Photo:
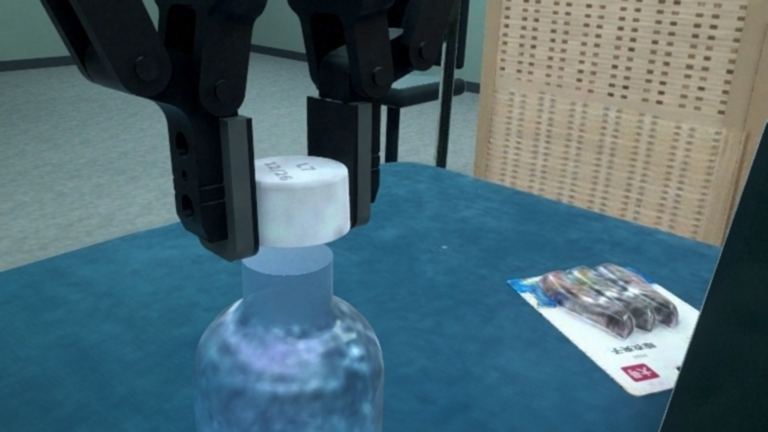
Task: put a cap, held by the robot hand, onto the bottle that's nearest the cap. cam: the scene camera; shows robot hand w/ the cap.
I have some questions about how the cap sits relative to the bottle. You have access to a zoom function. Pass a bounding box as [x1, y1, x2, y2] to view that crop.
[230, 130, 410, 310]
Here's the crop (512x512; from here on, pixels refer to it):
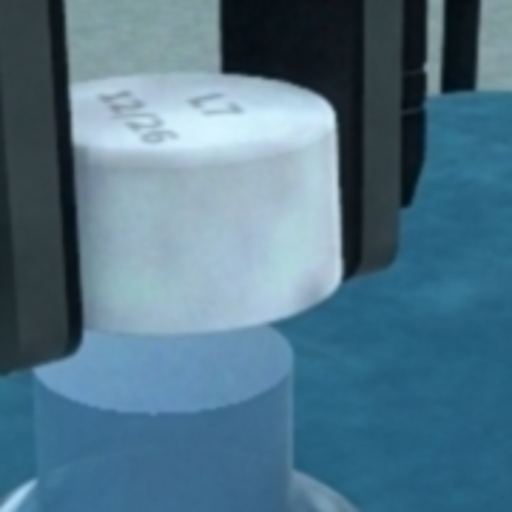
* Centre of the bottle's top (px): (163, 355)
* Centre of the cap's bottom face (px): (180, 278)
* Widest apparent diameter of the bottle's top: 261 px
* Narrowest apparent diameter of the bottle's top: 108 px
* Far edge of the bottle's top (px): (163, 303)
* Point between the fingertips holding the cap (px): (159, 237)
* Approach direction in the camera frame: [-0.04, 0.93, 0.36]
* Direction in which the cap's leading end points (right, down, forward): [0.00, 0.95, 0.32]
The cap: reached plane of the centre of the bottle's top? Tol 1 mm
No
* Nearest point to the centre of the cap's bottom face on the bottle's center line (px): (162, 279)
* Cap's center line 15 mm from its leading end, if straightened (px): (179, 134)
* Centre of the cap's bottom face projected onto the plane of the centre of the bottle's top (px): (181, 353)
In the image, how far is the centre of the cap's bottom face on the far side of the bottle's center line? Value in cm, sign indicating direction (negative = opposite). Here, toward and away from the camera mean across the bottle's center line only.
0.0
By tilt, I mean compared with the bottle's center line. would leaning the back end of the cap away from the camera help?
no
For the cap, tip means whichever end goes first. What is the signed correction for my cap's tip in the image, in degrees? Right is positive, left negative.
-1.7°
